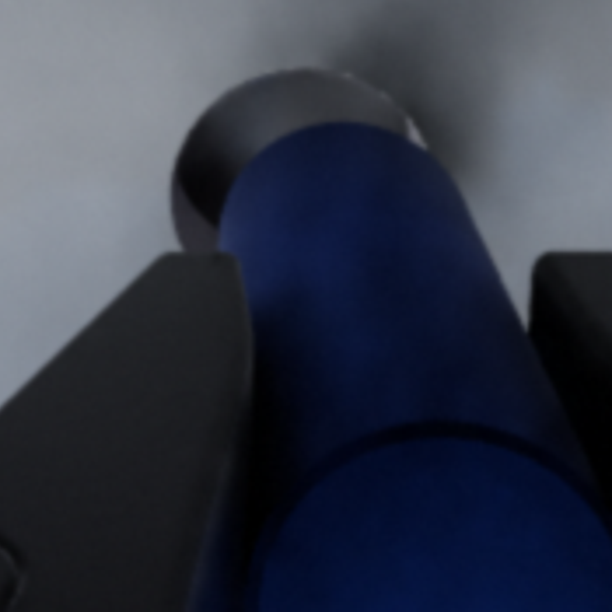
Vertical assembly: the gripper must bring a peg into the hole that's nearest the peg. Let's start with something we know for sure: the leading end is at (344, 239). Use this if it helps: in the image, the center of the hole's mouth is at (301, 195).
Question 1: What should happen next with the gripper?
Shift the peg 2.0 mm left and 1.6 mm towards the camera. Then push it straight in.
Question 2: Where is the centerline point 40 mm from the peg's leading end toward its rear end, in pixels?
(419, 510)
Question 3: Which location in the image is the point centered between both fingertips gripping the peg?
(354, 352)
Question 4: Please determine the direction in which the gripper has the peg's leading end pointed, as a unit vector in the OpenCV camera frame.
[0.04, -0.15, 0.99]
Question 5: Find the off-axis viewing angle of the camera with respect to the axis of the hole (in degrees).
18 deg
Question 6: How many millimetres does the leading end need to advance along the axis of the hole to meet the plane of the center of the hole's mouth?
5.7 mm
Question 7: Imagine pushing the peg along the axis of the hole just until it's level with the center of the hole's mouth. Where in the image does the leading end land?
(337, 211)
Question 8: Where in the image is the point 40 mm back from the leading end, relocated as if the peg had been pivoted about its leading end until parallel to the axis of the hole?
(422, 527)
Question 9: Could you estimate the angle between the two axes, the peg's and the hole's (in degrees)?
1 deg
